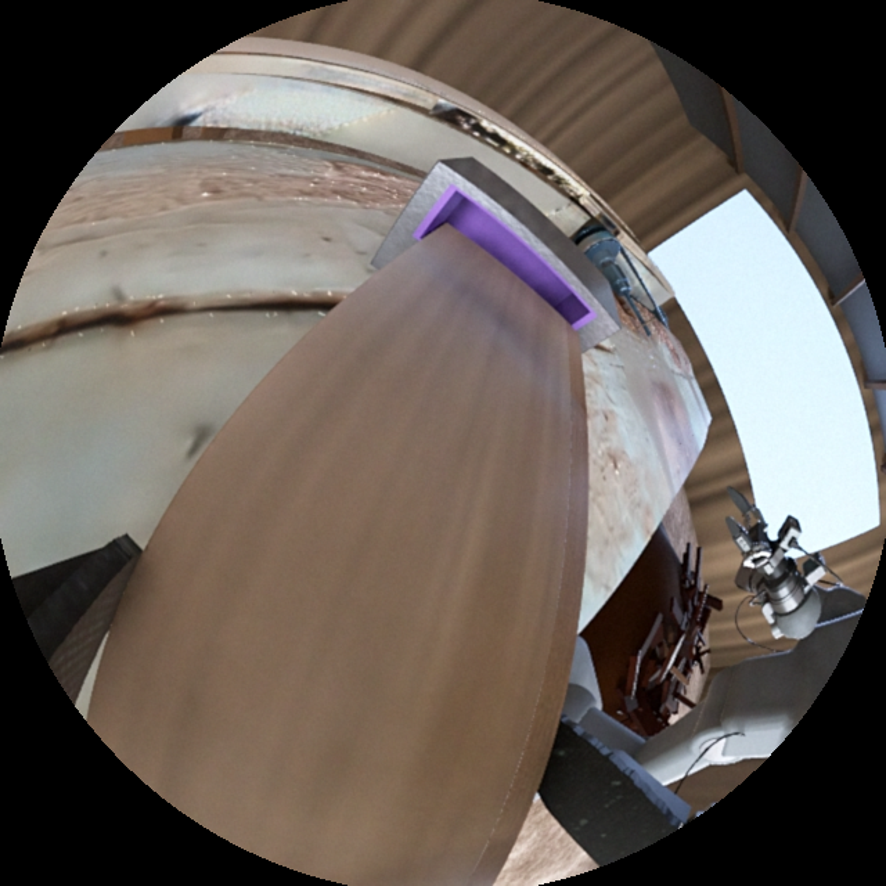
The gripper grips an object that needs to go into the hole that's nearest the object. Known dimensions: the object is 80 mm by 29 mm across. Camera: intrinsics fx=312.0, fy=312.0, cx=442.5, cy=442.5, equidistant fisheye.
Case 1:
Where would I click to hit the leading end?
(498, 297)
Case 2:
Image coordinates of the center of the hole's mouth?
(507, 270)
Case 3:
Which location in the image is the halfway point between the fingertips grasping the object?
(354, 648)
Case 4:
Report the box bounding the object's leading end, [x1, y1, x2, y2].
[414, 222, 578, 364]
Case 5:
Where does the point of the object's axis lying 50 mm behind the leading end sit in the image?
(478, 353)
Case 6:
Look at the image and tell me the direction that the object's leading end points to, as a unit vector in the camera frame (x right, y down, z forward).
[0.27, -0.75, 0.60]
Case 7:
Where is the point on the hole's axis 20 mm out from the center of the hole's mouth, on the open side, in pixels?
(499, 287)
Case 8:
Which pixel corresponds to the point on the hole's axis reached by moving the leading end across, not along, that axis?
(506, 271)
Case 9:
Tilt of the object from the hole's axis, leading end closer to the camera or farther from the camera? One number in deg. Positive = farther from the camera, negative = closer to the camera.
4
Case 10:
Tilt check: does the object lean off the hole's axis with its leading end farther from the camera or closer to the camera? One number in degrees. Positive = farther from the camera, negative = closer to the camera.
4
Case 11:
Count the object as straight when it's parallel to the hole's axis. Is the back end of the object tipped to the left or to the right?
right
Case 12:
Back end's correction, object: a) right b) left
b
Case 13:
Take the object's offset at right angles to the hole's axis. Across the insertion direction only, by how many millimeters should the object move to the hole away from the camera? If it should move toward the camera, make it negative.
-14.1 mm
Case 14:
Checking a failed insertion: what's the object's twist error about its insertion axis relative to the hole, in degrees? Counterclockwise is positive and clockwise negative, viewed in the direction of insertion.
2°
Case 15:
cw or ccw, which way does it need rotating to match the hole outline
cw
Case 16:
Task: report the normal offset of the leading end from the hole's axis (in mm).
14.1 mm
